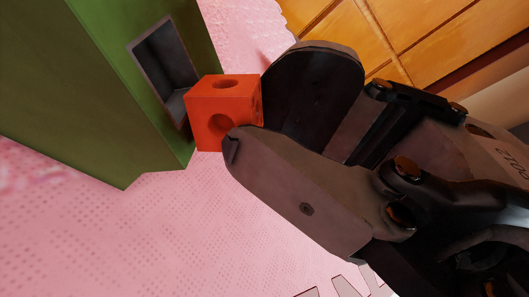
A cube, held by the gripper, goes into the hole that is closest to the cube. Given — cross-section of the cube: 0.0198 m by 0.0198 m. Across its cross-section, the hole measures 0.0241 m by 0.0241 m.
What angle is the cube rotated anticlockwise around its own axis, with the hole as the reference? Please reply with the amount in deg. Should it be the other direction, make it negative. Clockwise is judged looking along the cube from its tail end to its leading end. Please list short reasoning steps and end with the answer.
Across its leading end, its midline runs from (194,83) to (206,136)
Matched to the hole, that would run from (192,86) to (208,133)
So it's rolled about 10° clockwise
=> -10

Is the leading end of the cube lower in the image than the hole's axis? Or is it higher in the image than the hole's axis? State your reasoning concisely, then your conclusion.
Leading end at (201,112), hole at (174,71)
Gap along the axis ≈ 3.7 mm
Pushed straight in, it lands at (191,113)
Its miss has a component of 43.9 px toward the bottom of the picture
Scale that way ≈ 3.15 px/mm
Offset = 43.9 / 3.15 = 13.9 mm
=> lower

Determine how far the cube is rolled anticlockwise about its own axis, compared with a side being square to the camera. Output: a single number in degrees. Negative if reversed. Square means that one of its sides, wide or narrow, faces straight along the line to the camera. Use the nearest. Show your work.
Across its leading end, its midline runs from (194,83) to (206,136)
Square to the camera, that would run from (200,82) to (202,140)
So it's rolled about 26° anticlockwise
=> 26

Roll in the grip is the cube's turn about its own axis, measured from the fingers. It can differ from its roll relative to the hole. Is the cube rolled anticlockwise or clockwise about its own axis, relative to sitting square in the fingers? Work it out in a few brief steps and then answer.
Across its leading end, its midline runs from (194,83) to (206,136)
Square in the fingers, that would run from (193,85) to (207,134)
So it's rolled about 7° clockwise
=> clockwise

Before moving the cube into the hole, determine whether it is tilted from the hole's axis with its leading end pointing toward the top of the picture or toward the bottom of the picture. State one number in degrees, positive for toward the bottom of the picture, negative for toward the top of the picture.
-8

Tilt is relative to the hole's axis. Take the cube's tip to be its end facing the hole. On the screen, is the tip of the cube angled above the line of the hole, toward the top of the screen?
Yes

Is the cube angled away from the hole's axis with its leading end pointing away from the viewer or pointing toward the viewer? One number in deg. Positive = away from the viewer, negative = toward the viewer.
-4

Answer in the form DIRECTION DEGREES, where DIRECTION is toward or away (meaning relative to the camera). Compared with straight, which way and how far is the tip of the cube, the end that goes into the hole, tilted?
toward 4

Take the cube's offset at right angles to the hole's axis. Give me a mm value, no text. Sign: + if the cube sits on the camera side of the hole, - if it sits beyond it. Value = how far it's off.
-4.2
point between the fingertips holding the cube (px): (222,123)
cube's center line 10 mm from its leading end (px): (229,112)
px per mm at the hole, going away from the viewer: 1.8
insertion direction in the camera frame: [-0.96, 0.09, 0.25]
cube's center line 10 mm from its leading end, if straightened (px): (228,108)
